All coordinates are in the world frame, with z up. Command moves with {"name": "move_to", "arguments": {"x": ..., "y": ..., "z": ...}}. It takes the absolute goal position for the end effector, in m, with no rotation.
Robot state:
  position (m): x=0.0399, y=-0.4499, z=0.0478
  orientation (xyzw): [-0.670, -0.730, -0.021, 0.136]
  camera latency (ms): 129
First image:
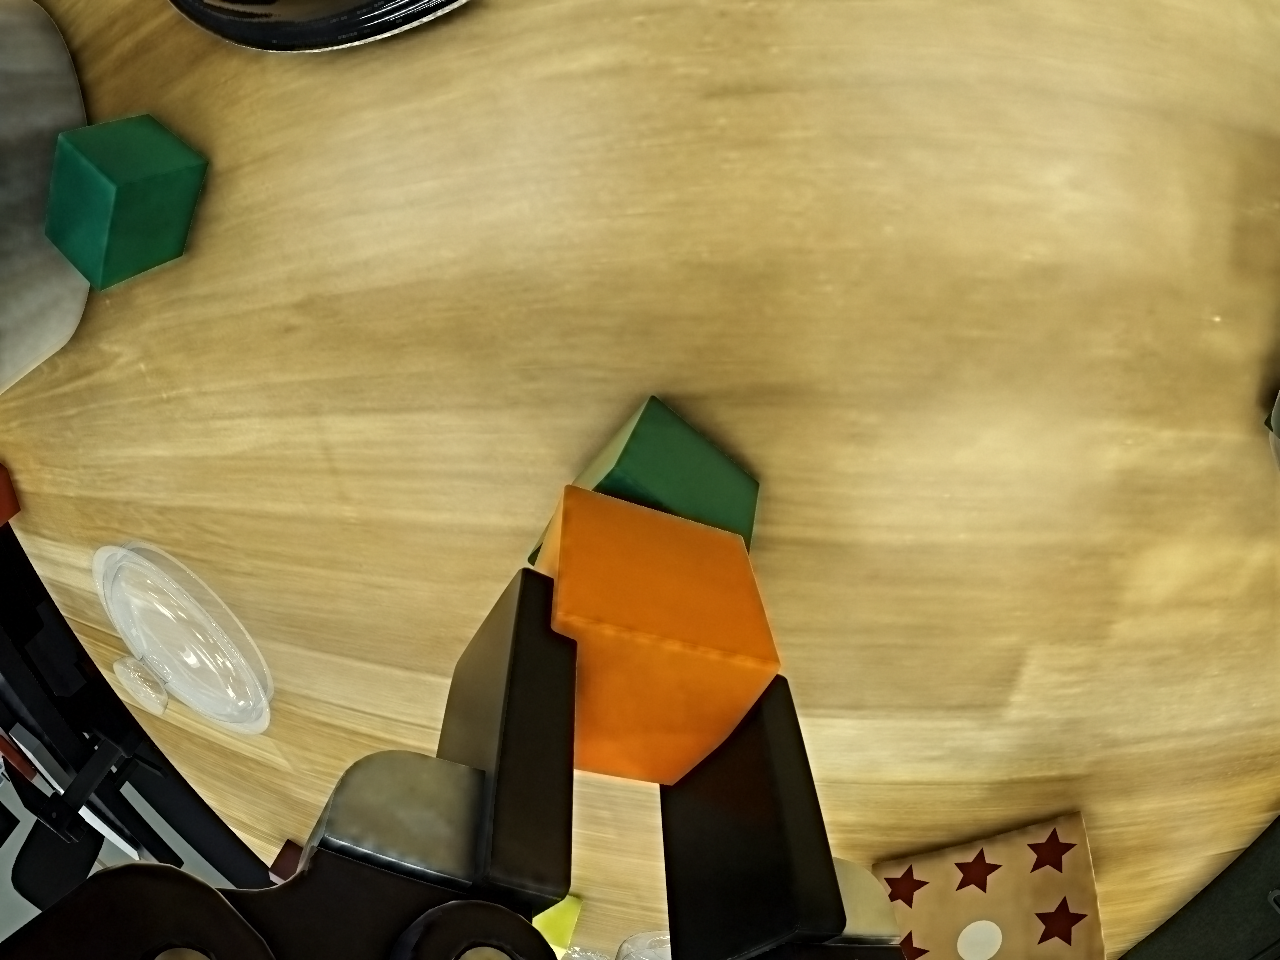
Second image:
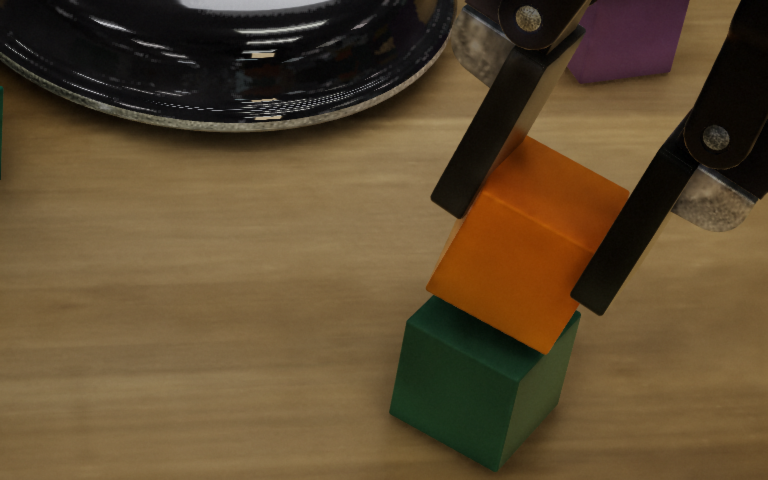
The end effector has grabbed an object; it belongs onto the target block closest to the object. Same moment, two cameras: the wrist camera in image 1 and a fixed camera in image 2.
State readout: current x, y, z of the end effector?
x=0.0399, y=-0.4499, z=0.0478
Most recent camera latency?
129 ms
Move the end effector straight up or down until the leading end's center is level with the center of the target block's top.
{"name": "move_to", "arguments": {"x": 0.0399, "y": -0.4499, "z": 0.0425}}
